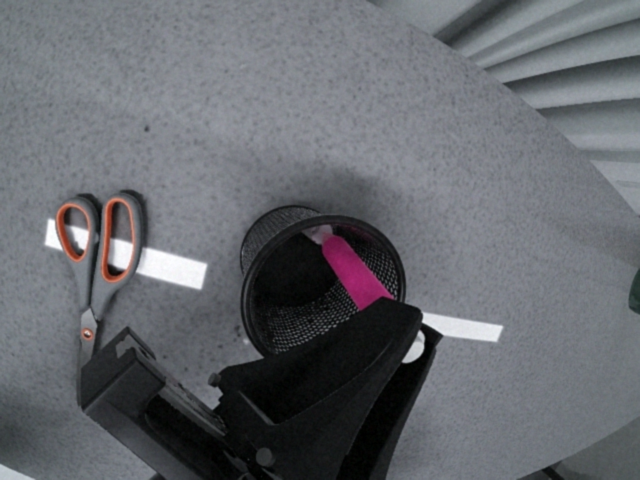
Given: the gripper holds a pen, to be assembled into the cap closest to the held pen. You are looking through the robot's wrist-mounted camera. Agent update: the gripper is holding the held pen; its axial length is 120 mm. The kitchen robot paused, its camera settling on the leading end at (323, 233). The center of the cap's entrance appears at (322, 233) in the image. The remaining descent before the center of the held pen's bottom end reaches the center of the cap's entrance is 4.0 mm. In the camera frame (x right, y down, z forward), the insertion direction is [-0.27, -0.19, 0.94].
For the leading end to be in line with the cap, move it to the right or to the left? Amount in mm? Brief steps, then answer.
Leading end at (323, 233), cap at (322, 233)
Gap along the axis ≈ 4.0 mm
Pushed straight in, it lands at (322, 232)
Its miss has a component of 0.0 px to the right
Scale that way ≈ 1.41 px/mm
Offset = 0.0 / 1.41 = 0.0 mm
=> 0.0 mm
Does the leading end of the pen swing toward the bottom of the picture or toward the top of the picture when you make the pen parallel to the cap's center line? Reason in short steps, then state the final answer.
Leading end at (323, 233)
50 mm back along its center line: (349, 268)
If it were straight, that would be at (350, 250)
The difference has a component of 18.6 px toward the bottom of the picture
At about 1.8 px/mm, that's 18.6 / 1.8 = 10.3 mm
Its back end leans asin(10.3 / 50) = 12° that way, so its leading end points toward the top of the picture
=> down
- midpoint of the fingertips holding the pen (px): (411, 326)
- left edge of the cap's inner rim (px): (312, 233)
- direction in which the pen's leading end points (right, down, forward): [-0.27, -0.39, 0.88]
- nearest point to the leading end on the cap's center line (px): (323, 234)
